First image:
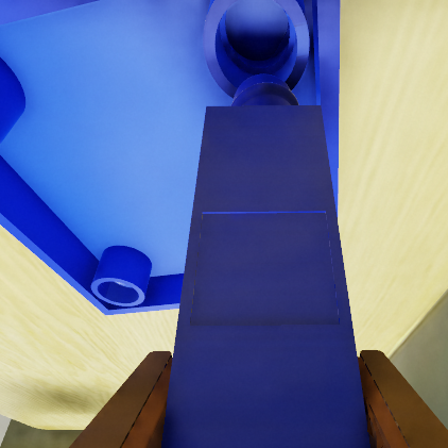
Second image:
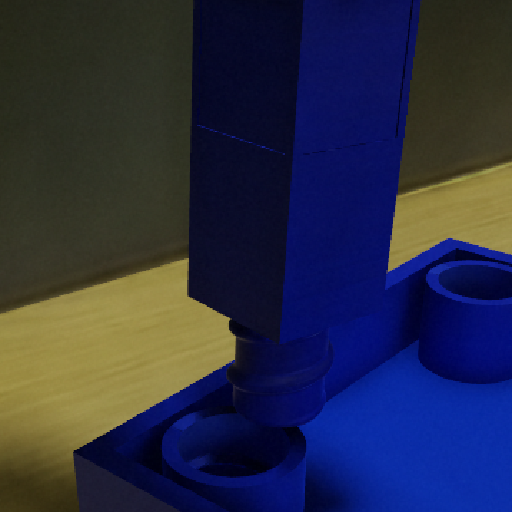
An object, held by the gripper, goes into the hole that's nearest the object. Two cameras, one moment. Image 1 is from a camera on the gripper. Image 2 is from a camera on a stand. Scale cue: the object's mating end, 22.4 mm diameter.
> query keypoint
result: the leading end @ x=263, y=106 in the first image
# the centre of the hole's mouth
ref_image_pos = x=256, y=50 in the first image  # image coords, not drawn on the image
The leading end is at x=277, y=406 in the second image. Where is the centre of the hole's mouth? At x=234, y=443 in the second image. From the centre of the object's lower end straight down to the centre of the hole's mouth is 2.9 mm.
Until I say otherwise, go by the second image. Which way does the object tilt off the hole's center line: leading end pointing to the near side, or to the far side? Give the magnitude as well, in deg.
near side, 3°

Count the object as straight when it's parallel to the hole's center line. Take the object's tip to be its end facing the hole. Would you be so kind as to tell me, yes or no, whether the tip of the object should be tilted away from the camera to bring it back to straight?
Yes

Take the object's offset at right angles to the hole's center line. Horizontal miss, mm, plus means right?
9.6 mm

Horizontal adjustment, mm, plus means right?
-9.6 mm

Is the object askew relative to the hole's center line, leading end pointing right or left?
left

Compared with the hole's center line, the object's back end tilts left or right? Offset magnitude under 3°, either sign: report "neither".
neither

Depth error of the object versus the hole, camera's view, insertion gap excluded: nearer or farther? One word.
farther

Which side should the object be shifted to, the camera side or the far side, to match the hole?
The camera side, 11.0 mm.
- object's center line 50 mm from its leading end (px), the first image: x=263, y=220
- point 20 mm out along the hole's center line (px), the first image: x=254, y=83
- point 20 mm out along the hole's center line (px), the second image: x=233, y=363
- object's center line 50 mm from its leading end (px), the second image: x=293, y=187
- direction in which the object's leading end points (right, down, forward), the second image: [-0.04, 0.88, 0.48]
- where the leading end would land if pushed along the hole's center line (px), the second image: x=277, y=417
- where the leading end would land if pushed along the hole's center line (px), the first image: x=263, y=101

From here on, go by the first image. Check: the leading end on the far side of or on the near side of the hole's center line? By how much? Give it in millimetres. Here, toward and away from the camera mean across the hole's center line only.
far side, 14.3 mm

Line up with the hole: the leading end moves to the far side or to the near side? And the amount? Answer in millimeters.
near side, 14.3 mm
